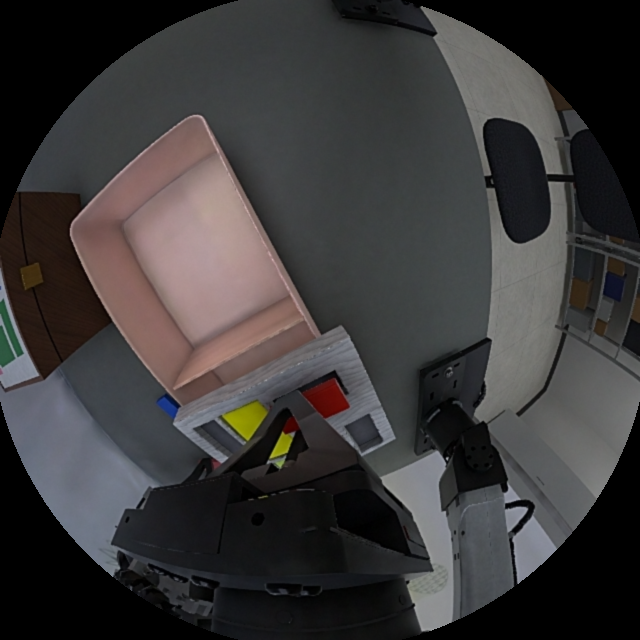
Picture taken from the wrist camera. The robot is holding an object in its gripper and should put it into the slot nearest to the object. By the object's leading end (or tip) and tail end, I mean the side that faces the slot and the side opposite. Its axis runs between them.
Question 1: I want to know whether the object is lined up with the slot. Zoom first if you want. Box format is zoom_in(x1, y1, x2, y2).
zoom_in(220, 310, 360, 450)
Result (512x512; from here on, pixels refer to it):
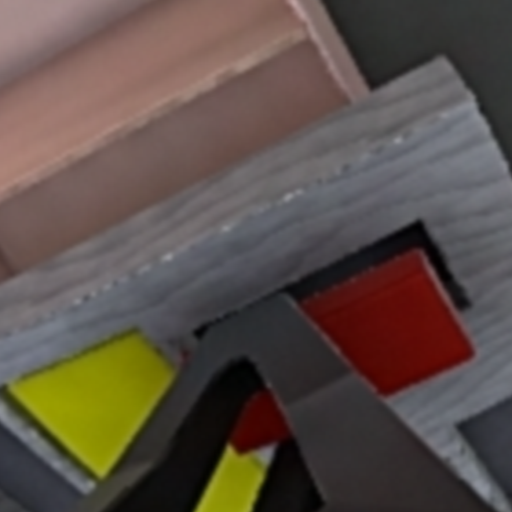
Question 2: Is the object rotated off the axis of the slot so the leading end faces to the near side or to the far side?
Far side
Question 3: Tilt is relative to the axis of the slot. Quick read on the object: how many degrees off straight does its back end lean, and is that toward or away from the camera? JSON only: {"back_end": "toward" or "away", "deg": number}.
{"back_end": "toward", "deg": 8}
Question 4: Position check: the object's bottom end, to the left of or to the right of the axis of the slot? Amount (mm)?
Left, 1 mm
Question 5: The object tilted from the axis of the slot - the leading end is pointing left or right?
Right
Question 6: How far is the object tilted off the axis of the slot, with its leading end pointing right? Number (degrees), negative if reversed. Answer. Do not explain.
+6
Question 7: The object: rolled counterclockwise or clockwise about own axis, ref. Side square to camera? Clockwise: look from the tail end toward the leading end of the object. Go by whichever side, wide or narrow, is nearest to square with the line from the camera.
Counterclockwise
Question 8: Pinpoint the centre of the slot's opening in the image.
[324, 325]
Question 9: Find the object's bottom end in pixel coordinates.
[324, 345]
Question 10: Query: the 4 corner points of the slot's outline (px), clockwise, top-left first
[170, 341], [422, 217], [472, 304], [239, 415]
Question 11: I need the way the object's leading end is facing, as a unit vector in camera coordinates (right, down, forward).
[-0.07, -0.26, 0.96]
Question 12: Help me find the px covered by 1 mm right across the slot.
6.0
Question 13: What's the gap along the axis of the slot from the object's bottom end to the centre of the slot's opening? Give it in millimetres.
5 mm
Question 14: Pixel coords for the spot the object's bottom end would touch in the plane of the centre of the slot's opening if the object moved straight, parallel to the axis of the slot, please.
[319, 324]
